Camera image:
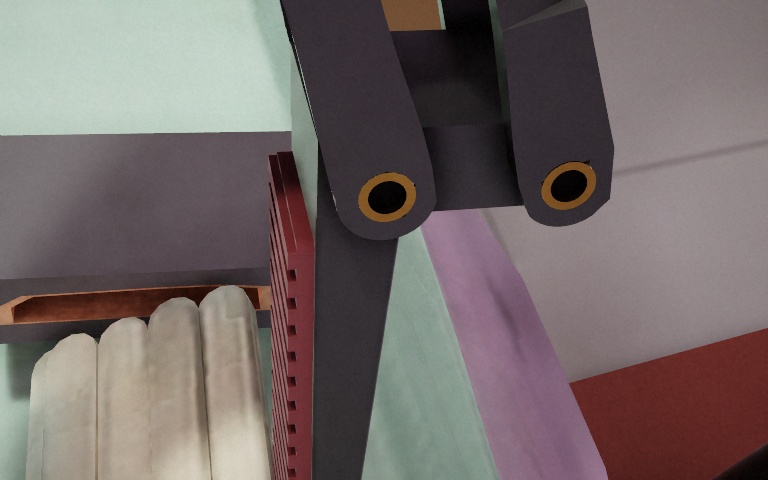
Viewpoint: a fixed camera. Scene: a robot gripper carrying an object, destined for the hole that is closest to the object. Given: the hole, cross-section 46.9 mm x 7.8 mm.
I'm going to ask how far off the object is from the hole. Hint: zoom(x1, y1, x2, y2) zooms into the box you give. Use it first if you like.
zoom(0, 50, 430, 480)
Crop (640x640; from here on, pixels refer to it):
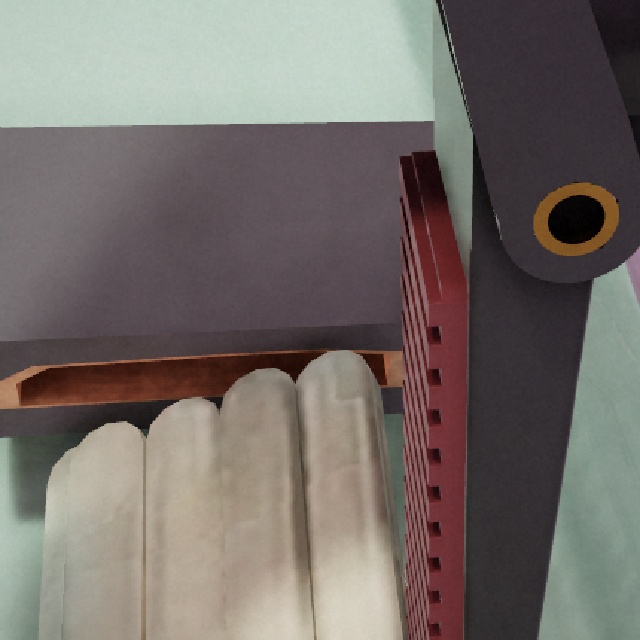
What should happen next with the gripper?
Roll the object 24 degrees clockwise, as seen from its rear end. Then guide it straight in.
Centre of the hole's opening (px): (208, 376)
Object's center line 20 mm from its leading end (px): (214, 525)
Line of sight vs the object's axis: 50 degrees
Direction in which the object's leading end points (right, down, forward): [-0.18, -0.71, 0.68]
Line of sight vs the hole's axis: 50 degrees
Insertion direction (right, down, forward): [-0.19, -0.72, 0.66]
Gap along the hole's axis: 3.0 mm
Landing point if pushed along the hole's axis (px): (210, 379)
